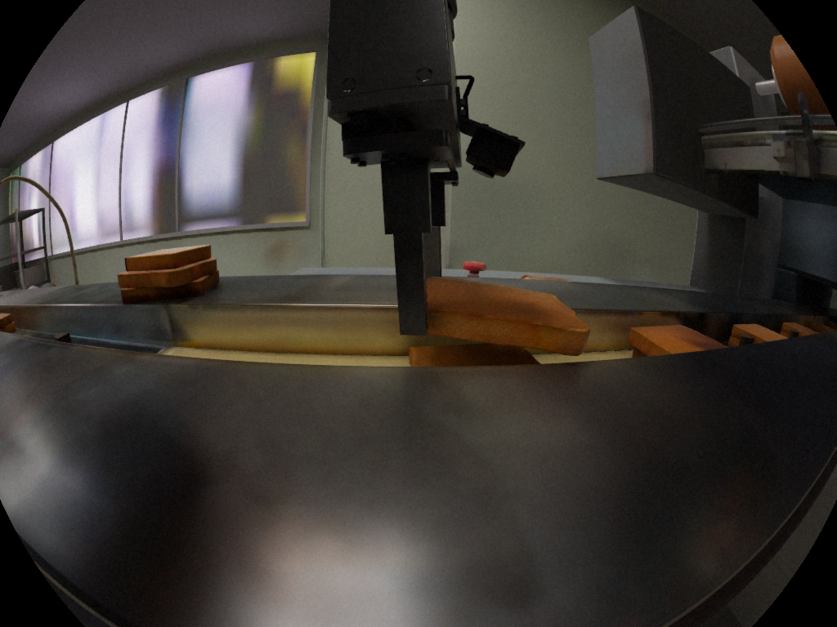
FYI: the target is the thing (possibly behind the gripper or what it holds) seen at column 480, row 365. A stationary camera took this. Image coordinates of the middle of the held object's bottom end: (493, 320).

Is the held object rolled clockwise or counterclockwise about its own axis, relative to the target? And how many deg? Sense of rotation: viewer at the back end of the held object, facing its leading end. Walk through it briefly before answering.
Across its leading end, its midline runs from (414, 308) to (569, 332)
Matched to the target, that would run from (413, 316) to (560, 323)
So it's rolled about 18° clockwise
Answer: Clockwise, 18°
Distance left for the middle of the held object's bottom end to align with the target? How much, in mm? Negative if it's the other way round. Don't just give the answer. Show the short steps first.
Leading end at (493, 320), target at (480, 365)
Gap along the axis ≈ 28.3 mm
Pushed straight on, it lands at (488, 364)
Its miss has a component of 7.8 px right
Scale that way ≈ 1.66 px/mm
Offset = 7.8 / 1.66 = 4.7 mm
Answer: 4.7
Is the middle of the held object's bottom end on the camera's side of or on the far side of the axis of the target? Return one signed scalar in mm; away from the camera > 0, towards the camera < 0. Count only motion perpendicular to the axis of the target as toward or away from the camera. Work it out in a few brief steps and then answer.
Leading end at (493, 320), target at (480, 365)
Gap along the axis ≈ 28.3 mm
Pushed straight on, it lands at (488, 364)
Its miss has a component of 0.9 px away from the camera
Scale that way ≈ 0.72 px/mm
Offset = 0.9 / 0.72 = 1.2 mm
Answer: 1.2
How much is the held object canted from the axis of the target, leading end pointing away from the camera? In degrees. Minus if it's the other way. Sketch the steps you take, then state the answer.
If it were straight, the held object would be seen about 72° from end-on
It's seen about 72° from end-on
Its back end leans 72 - 72 = 0°
Answer: 0
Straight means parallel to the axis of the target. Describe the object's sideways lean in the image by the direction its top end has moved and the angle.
Right, 4°
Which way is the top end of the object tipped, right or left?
It's tipped right.
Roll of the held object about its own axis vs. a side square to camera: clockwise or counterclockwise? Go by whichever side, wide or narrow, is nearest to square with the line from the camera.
Counterclockwise
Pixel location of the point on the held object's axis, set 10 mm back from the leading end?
(496, 303)
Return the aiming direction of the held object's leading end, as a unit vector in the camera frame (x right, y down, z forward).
[-0.09, 0.94, 0.32]
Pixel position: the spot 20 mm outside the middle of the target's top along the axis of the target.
(483, 333)
